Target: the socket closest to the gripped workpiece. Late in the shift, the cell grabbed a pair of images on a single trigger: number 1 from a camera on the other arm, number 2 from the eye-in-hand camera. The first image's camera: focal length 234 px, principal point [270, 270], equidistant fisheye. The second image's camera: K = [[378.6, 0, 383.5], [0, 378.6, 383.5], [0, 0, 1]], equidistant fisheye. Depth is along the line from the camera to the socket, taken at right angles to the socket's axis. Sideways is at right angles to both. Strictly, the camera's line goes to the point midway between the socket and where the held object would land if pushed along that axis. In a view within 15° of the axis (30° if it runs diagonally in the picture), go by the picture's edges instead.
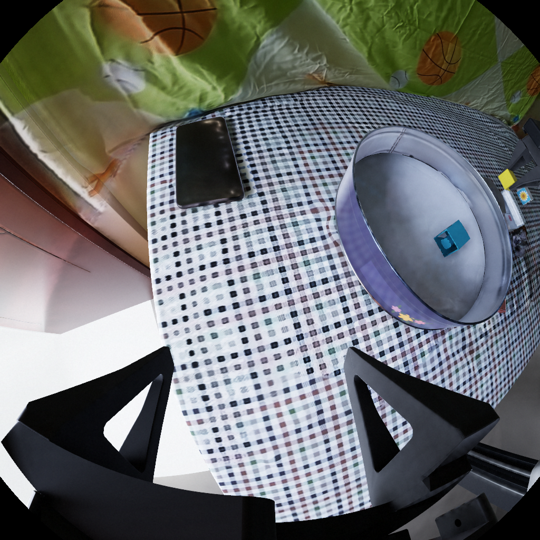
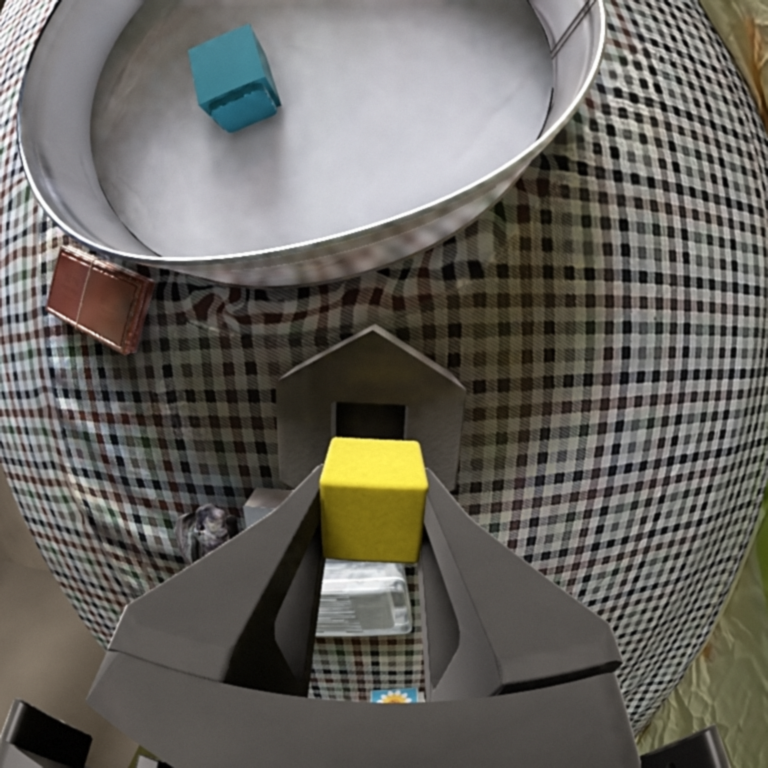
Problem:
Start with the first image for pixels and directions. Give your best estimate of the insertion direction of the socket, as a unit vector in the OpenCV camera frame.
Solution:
[-0.04, 0.28, 0.96]
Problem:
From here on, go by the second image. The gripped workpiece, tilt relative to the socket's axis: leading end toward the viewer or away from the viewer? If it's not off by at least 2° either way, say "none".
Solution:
toward
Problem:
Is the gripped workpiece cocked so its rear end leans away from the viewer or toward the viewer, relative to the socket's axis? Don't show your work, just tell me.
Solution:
away
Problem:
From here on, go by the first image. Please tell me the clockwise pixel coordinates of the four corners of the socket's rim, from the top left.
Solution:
[486, 186], [493, 187], [500, 201], [493, 201]
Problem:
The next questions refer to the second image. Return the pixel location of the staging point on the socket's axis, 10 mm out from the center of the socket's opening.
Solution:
[367, 448]
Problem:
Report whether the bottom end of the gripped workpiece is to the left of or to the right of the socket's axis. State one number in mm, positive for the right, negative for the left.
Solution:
3
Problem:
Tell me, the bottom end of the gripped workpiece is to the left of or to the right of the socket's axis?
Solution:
right
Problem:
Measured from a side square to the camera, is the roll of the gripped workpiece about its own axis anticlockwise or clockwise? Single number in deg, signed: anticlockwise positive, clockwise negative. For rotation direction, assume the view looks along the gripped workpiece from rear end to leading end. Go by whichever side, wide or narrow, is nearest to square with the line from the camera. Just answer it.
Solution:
1
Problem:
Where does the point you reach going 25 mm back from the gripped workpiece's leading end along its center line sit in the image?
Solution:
[371, 522]
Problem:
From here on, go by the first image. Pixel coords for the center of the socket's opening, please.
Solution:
[493, 194]
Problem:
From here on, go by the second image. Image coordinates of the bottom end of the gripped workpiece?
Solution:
[374, 476]
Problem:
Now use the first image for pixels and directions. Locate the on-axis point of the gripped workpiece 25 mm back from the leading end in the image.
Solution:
[512, 176]
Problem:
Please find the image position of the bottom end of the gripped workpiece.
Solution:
[503, 183]
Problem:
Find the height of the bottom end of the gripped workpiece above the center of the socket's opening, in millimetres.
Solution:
33 mm
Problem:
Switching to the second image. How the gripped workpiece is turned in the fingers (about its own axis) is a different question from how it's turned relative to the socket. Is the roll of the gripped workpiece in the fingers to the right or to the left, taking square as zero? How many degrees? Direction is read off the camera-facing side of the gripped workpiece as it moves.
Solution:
right, 1°
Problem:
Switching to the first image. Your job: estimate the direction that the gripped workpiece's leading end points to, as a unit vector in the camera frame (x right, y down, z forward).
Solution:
[-0.10, 0.29, 0.95]
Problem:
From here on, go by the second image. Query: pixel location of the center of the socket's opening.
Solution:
[368, 439]
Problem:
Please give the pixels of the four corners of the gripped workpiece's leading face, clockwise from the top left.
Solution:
[331, 435], [419, 439], [412, 511], [332, 507]
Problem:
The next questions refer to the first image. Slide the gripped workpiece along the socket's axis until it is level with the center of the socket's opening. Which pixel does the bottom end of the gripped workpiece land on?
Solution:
[492, 192]
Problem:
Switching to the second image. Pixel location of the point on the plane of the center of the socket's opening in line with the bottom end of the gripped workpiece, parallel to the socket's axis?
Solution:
[376, 440]
